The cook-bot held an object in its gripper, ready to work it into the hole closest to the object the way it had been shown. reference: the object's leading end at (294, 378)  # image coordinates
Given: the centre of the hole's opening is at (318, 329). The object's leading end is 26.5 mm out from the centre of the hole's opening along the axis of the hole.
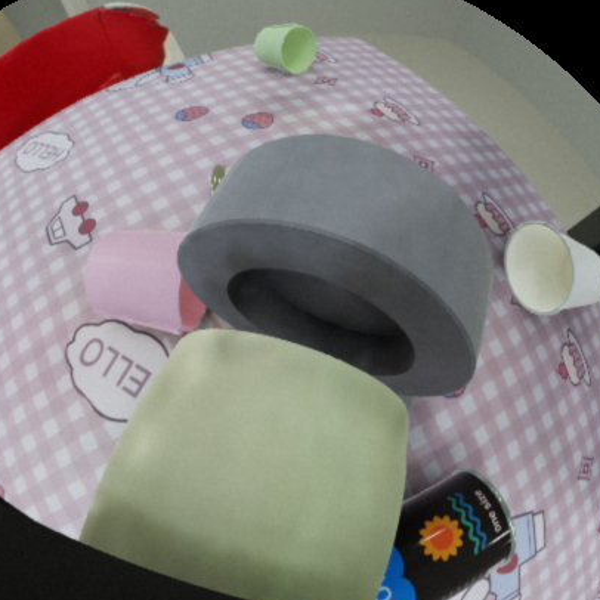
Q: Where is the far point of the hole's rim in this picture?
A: (307, 355)
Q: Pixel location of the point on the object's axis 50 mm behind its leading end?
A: (230, 557)
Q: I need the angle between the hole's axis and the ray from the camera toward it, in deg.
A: 68.7°
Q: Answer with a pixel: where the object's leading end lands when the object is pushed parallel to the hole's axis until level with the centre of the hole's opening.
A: (330, 293)
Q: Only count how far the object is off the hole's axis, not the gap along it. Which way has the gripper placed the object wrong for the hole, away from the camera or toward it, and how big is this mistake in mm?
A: Toward the camera, 30 mm.
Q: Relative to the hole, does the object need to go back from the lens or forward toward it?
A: Back from the lens, 30 mm.
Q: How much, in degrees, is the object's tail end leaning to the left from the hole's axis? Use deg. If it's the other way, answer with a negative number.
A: -4.8
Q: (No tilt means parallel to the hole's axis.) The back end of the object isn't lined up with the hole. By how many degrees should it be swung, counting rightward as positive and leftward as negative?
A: -4.8°
